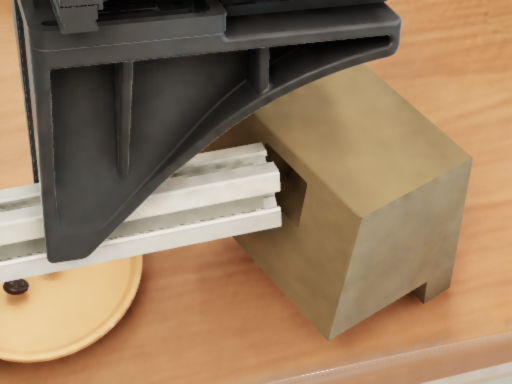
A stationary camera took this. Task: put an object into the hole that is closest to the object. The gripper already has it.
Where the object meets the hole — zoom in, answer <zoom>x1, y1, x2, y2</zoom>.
<zoom>60, 40, 350, 330</zoom>
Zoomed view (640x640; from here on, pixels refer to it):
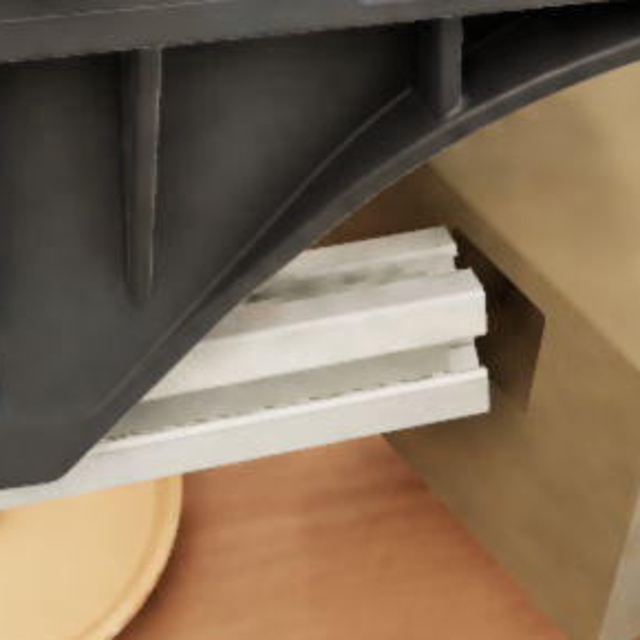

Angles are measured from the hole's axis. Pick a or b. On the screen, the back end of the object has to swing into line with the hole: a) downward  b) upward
a

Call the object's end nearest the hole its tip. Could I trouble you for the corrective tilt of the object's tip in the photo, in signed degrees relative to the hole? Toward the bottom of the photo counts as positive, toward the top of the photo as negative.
-14.8°

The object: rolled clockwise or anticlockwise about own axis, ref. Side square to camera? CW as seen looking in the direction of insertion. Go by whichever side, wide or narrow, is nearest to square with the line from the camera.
Clockwise

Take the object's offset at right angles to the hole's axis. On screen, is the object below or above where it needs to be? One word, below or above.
above

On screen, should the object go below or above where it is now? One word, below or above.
below

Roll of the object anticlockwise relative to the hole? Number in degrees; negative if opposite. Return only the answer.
17.6

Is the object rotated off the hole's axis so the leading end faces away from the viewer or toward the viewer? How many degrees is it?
15.2 deg toward

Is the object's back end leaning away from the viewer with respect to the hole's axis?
Yes

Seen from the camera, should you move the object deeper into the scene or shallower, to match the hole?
Deeper

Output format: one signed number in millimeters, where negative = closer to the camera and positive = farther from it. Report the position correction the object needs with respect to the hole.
4.2

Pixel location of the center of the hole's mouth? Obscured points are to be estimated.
[489, 320]

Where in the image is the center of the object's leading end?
[465, 317]

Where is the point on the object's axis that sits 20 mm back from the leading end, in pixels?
[334, 342]

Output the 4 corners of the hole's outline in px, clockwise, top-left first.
[453, 223], [546, 316], [525, 416], [436, 324]

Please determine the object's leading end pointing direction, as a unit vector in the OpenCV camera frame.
[0.96, -0.18, 0.22]

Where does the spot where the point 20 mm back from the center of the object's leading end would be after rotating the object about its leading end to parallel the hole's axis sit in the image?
[356, 371]

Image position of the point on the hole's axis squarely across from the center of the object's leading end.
[458, 335]

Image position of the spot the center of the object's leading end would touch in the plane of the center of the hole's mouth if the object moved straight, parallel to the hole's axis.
[496, 302]
